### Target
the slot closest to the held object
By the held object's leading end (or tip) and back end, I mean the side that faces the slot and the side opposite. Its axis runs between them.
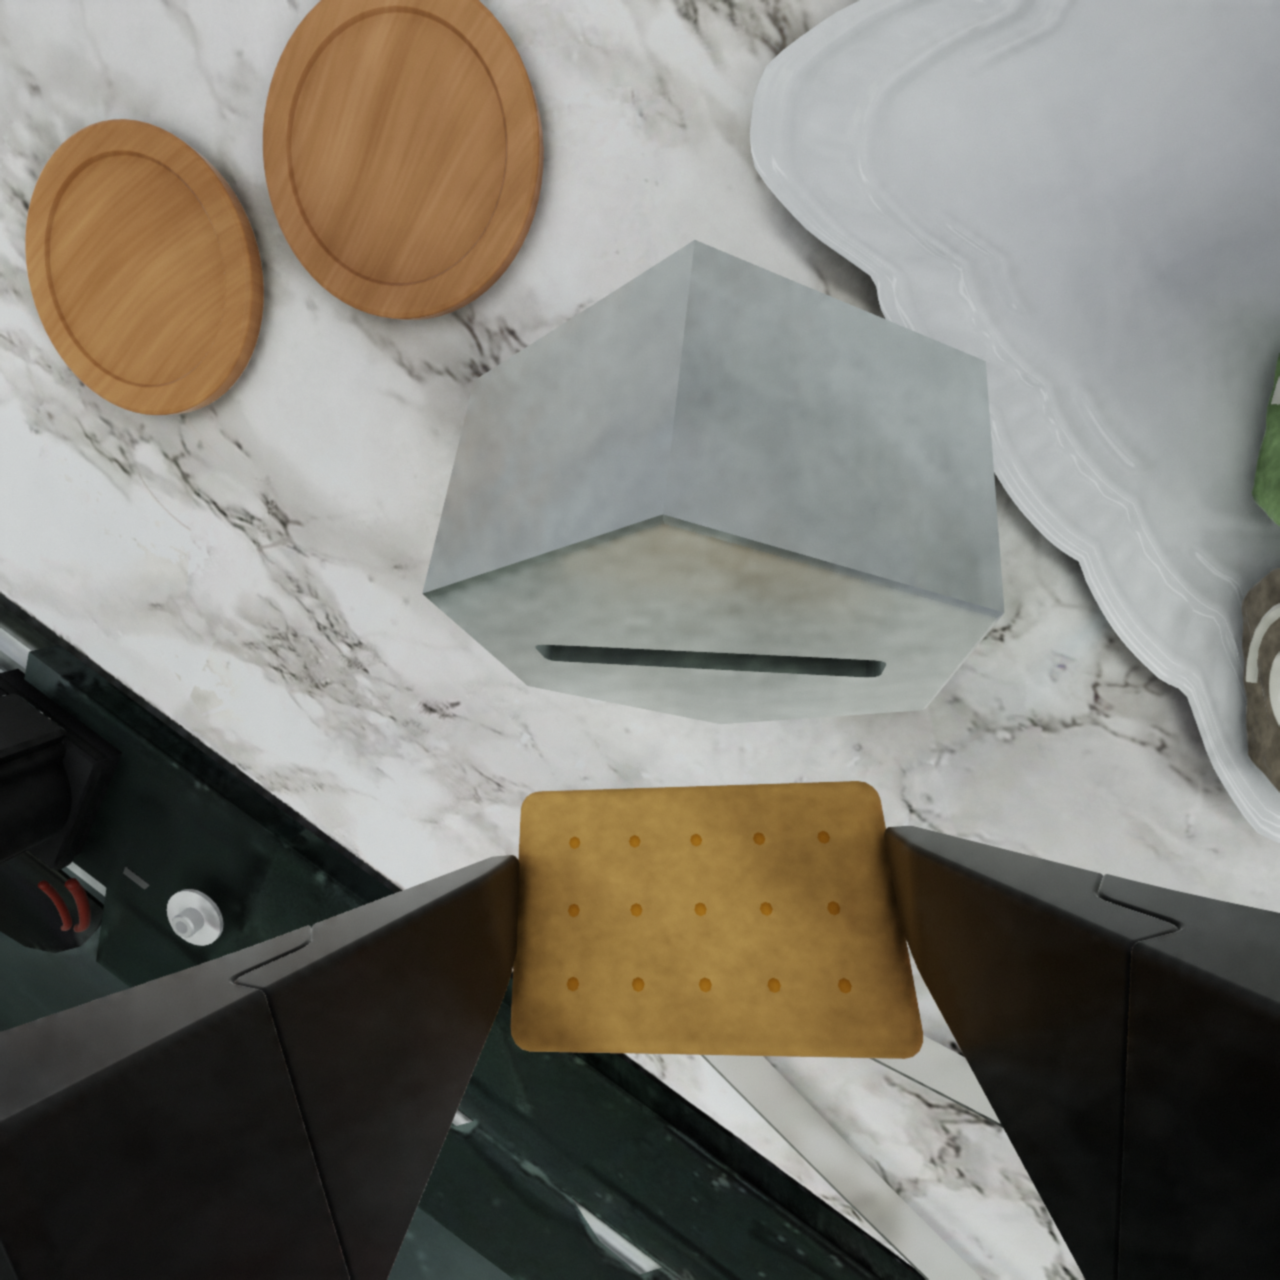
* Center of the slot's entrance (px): [702, 660]
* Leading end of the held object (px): [694, 789]
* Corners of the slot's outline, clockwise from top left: [531, 643], [888, 660], [879, 678], [547, 660]
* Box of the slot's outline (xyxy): [531, 643, 888, 678]
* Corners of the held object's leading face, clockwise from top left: [521, 789], [875, 778], [868, 788], [534, 798]
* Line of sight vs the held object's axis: 78 degrees
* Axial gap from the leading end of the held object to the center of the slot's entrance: 21.5 mm
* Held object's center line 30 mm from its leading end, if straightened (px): [677, 990]
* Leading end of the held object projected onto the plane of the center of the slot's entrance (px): [704, 665]
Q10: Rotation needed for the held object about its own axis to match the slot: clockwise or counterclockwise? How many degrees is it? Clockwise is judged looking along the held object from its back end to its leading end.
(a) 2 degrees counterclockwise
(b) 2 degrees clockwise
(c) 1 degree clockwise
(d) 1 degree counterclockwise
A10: a
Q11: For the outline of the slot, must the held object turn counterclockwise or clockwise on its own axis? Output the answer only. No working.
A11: Counterclockwise
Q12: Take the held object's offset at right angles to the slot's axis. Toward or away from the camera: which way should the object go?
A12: Toward the camera
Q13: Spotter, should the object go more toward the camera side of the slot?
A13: Yes
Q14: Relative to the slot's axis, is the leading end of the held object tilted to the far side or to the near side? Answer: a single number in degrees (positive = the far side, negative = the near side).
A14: 5
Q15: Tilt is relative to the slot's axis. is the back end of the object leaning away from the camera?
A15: no
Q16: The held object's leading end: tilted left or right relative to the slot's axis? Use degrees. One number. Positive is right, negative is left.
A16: -7
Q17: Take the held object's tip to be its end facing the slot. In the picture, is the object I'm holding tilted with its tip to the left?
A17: Yes
